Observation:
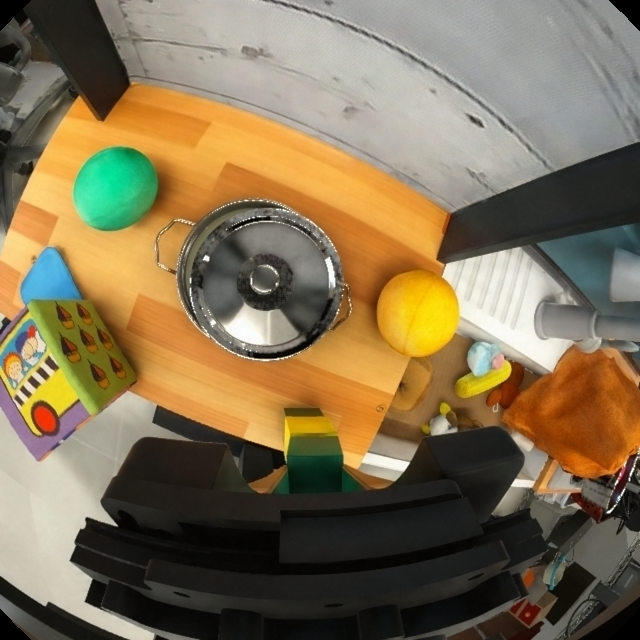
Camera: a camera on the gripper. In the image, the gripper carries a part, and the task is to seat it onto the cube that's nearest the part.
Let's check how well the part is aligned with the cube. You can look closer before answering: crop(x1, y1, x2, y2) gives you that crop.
crop(260, 420, 360, 520)
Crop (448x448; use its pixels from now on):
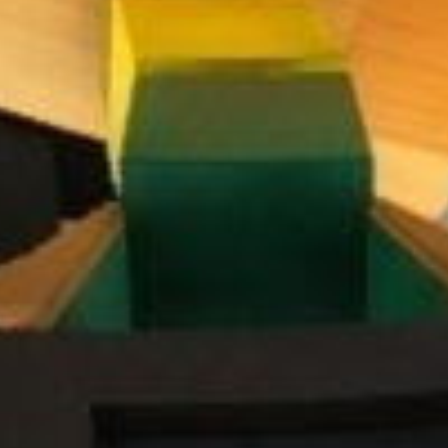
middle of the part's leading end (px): (242, 167)
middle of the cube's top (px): (237, 153)
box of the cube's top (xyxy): [126, 56, 350, 244]
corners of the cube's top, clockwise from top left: (133, 59), (350, 56), (332, 236), (126, 244)
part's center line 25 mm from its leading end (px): (246, 254)
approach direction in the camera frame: [-0.20, -0.06, 0.98]
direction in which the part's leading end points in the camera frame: [-0.04, 0.02, 1.00]
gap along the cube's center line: 4.3 mm
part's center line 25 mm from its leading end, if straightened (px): (281, 266)
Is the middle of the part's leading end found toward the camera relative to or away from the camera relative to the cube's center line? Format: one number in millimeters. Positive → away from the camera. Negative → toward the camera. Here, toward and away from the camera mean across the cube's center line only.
-0.1
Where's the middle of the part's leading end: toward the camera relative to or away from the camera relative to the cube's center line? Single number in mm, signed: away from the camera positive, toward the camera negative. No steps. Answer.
-0.1
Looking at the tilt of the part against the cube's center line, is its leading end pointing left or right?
right
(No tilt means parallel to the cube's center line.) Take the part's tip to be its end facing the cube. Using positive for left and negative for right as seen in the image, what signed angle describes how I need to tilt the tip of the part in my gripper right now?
7°
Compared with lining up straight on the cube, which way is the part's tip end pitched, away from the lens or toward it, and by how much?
Away from the lens, 7°
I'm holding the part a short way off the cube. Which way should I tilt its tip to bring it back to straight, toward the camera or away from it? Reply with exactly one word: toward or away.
toward
